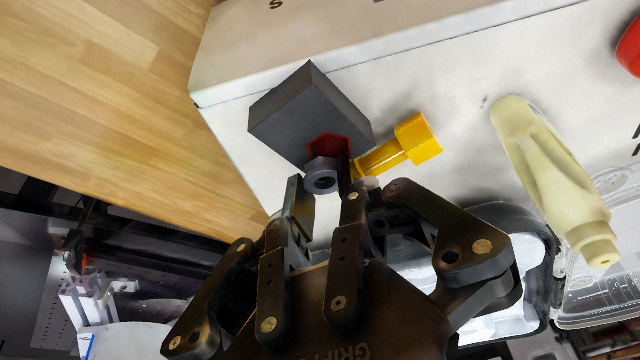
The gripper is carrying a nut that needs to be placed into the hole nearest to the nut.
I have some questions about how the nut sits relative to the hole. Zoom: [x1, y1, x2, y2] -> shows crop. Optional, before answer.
[260, 90, 370, 200]
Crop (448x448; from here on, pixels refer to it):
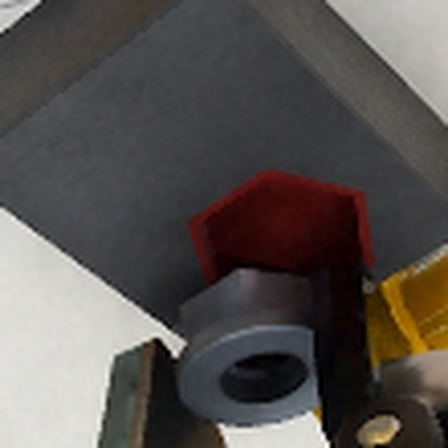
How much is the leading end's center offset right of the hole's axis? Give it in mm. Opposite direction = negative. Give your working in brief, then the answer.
Leading end at [249, 312], hole at [282, 243]
Gap along the axis ≈ 4.0 mm
Pushed straight in, it lands at [247, 292]
Its miss has a component of 40.3 px left
Scale that way ≈ 7.06 px/mm
Offset = 40.3 / 7.06 = 5.7 mm
So: -5.7
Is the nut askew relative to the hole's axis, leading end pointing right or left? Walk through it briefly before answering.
Leading end at [249, 312]
10 mm back along its center line: [261, 368]
If it were straight, that would be at [255, 365]
The difference has a component of 5.3 px right
At about 7.24 px/mm, that's 5.3 / 7.24 = 0.7 mm
Its tail end leans asin(0.7 / 10) = 4° that way, so its leading end points left
So: left
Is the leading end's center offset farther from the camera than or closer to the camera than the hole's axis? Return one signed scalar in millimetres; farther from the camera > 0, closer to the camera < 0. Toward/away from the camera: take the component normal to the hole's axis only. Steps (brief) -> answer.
Leading end at [249, 312], hole at [282, 243]
Gap along the axis ≈ 4.0 mm
Pushed straight in, it lands at [247, 292]
Its miss has a component of 43.9 px farther from the camera
Scale that way ≈ 4.92 px/mm
Offset = 43.9 / 4.92 = 8.9 mm
So: 8.9
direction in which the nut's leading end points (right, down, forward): [-0.16, -0.80, 0.57]
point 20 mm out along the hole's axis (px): [296, 351]
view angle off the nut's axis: 53 deg
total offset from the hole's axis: 10.6 mm
